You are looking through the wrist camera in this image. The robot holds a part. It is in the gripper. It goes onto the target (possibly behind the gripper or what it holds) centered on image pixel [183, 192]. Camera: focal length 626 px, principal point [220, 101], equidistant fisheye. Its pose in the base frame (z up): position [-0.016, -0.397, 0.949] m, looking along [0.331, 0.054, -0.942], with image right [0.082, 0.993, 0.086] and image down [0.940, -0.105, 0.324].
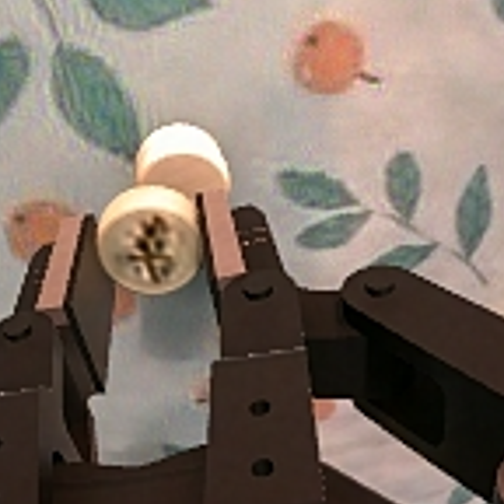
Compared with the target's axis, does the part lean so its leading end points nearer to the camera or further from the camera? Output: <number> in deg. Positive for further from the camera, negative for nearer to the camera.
2
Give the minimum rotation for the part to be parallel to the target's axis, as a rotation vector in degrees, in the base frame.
[0, 2, 0]
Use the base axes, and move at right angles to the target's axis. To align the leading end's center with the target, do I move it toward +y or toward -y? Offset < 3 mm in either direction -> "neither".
+y
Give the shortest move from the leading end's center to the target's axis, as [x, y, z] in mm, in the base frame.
[-0.6, 7.7, 0.0]
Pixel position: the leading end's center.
[152, 230]
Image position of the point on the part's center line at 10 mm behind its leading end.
[151, 252]
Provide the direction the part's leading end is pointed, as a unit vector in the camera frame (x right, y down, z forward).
[-0.08, -0.29, 0.95]
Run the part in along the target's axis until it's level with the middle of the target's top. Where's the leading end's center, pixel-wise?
[153, 198]
